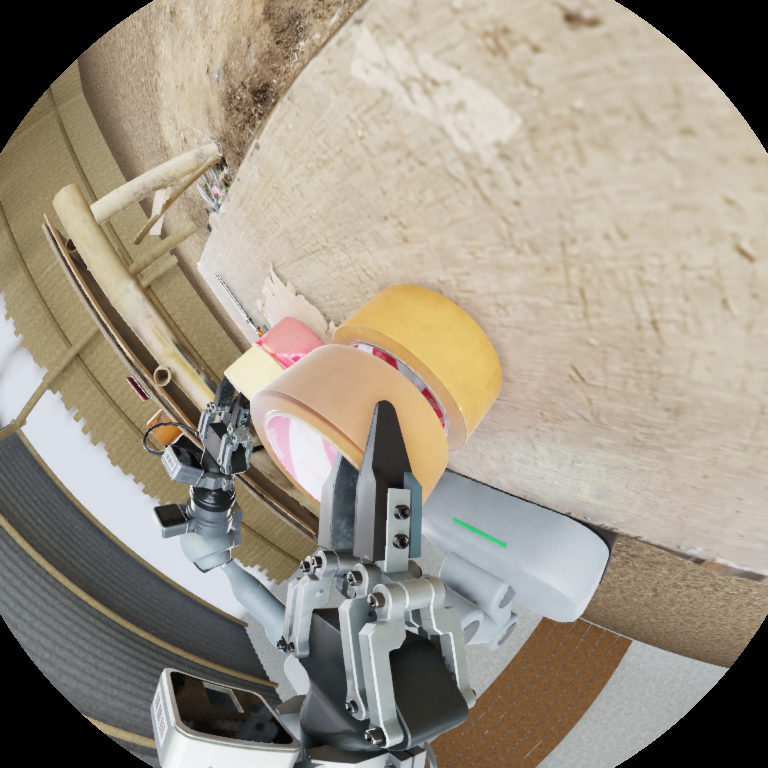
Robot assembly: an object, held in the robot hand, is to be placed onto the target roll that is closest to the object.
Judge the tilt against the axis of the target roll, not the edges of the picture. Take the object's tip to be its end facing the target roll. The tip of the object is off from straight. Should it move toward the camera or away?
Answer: toward
